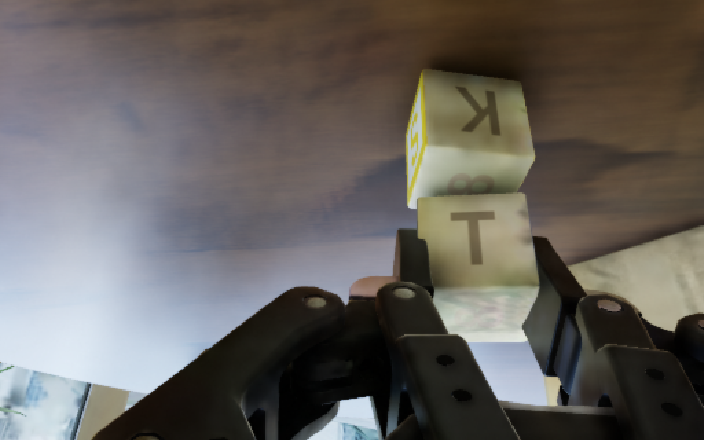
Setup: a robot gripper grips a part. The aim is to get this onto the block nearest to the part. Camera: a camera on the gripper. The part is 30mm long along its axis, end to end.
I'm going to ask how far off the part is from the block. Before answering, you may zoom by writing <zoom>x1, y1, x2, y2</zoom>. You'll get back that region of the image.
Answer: <zoom>340, 20, 670, 350</zoom>
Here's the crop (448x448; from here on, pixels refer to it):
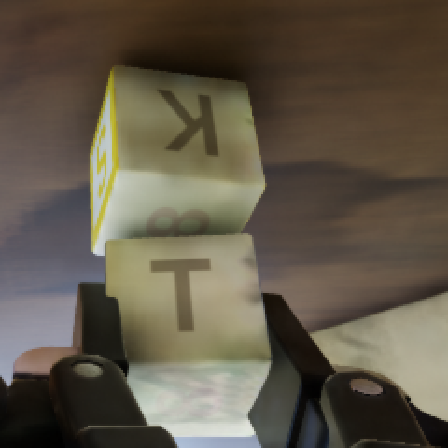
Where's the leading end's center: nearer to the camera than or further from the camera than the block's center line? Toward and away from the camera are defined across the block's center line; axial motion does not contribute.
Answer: further
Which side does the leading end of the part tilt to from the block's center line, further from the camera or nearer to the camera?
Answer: further
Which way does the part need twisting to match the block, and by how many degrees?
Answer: Clockwise, 13°
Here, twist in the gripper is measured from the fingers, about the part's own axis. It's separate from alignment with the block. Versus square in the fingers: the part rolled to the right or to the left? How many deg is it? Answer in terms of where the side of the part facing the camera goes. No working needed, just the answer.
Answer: left, 9°
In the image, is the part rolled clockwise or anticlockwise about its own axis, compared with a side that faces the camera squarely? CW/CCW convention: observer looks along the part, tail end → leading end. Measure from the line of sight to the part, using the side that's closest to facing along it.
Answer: clockwise
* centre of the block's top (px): [173, 224]
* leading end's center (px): [175, 279]
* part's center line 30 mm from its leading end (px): [185, 400]
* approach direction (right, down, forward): [0.05, -0.82, 0.57]
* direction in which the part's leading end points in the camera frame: [0.05, -0.78, 0.62]
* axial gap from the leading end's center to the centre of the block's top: 0.003 m
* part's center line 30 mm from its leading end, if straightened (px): [184, 405]
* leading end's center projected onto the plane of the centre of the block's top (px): [174, 269]
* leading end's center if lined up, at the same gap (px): [174, 234]
